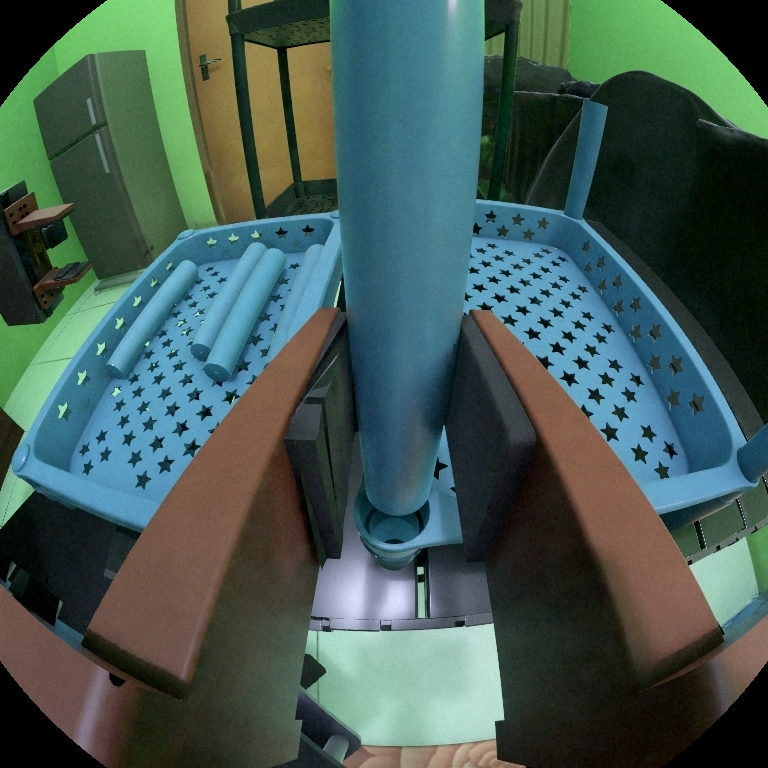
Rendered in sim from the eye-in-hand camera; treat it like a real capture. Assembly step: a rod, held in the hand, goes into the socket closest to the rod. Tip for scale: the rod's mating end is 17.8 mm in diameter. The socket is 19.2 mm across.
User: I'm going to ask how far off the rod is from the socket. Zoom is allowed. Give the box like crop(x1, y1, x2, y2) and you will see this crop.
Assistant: crop(240, 200, 600, 560)
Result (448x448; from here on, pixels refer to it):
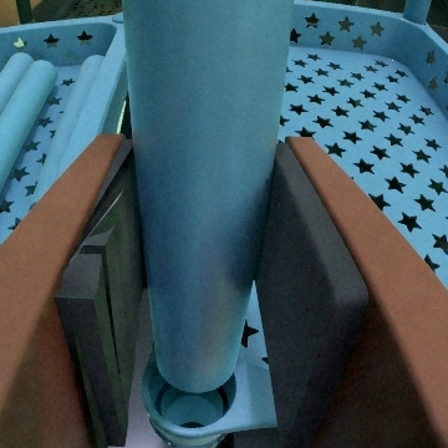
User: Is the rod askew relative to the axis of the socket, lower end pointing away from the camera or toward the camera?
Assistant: Toward
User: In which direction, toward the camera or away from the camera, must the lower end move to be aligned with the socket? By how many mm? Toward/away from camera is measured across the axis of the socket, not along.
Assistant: Toward, 5.1 mm
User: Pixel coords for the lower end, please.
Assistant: (196, 361)
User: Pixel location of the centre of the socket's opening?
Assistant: (192, 386)
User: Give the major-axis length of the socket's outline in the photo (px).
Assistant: 87 px
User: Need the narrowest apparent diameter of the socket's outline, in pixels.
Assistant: 80 px
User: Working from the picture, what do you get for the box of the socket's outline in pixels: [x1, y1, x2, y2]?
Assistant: [149, 347, 235, 427]
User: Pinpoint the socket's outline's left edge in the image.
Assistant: (148, 384)
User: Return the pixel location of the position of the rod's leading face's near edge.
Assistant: (195, 395)
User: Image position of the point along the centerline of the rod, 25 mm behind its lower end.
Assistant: (199, 284)
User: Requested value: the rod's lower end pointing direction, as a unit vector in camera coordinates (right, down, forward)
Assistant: [0.01, 0.78, 0.62]
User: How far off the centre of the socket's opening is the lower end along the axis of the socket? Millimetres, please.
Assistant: 2.7 mm
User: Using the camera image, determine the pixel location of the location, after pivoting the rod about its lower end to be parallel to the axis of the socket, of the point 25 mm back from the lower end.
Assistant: (197, 307)
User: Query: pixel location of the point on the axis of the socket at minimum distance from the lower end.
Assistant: (192, 382)
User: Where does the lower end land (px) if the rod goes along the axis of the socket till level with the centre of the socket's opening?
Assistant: (196, 365)
